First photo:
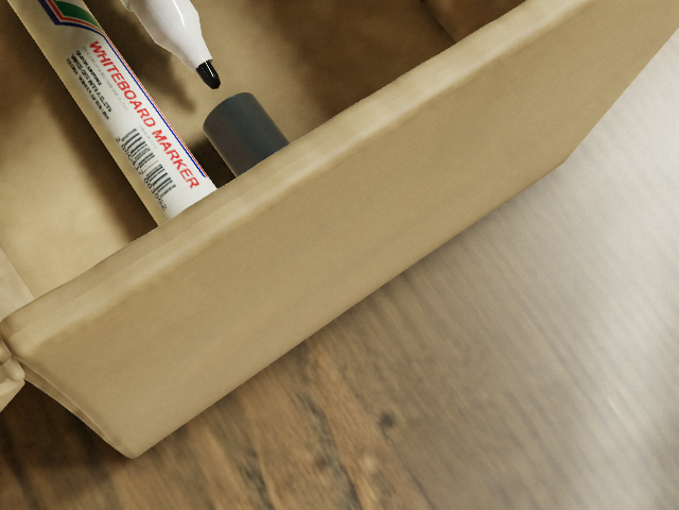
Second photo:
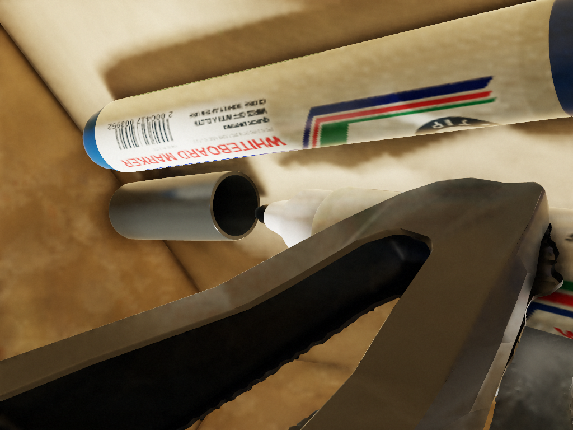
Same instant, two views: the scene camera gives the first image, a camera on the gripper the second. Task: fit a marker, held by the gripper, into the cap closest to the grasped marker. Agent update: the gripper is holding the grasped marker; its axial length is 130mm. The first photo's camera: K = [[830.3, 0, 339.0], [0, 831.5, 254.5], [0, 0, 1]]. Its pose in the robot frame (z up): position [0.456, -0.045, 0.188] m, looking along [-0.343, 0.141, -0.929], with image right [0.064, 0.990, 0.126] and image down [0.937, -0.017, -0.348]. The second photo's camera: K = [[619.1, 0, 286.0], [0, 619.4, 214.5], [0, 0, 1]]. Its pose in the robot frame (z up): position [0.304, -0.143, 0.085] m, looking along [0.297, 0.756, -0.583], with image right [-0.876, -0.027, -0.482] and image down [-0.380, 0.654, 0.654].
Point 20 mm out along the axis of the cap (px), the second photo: (307, 201)
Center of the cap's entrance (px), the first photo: (228, 114)
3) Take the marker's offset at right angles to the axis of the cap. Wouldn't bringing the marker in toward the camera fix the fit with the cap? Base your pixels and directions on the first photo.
No
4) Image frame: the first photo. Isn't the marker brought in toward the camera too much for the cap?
Yes
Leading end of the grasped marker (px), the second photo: (258, 212)
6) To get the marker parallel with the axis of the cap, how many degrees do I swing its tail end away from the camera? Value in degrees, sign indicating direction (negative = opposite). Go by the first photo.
15
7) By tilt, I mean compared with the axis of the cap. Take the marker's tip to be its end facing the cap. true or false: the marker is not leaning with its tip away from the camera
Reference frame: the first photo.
false
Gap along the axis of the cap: 6.6 mm
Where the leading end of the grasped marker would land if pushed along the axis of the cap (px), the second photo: (236, 213)
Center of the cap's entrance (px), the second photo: (236, 205)
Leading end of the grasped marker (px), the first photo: (218, 88)
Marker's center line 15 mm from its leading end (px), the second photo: (301, 220)
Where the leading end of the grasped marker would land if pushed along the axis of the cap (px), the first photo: (233, 109)
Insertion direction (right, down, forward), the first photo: [0.58, 0.78, -0.21]
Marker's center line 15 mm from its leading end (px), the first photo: (182, 36)
